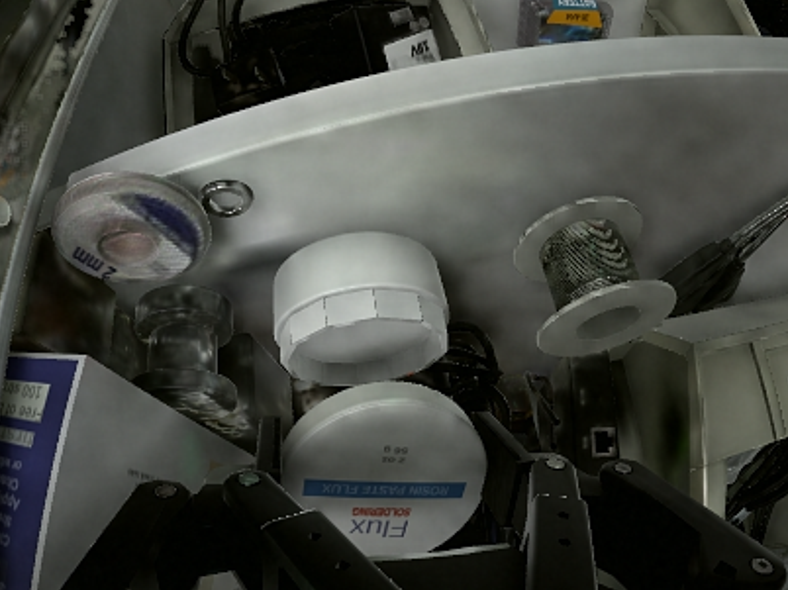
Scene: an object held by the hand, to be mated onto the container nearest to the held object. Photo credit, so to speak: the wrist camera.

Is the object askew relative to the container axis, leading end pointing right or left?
left
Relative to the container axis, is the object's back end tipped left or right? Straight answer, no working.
right
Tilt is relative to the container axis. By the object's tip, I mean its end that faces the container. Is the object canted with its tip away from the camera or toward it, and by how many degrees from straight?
Tip away from the camera, 42.0°
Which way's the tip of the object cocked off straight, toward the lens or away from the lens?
Away
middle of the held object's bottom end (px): [379, 469]
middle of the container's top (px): [366, 357]
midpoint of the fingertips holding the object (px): [374, 435]
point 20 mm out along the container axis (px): [373, 413]
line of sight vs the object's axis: 38.5 degrees
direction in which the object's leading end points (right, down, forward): [-0.04, -0.37, 0.93]
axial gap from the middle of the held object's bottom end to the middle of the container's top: 38.6 mm
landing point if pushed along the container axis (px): [365, 356]
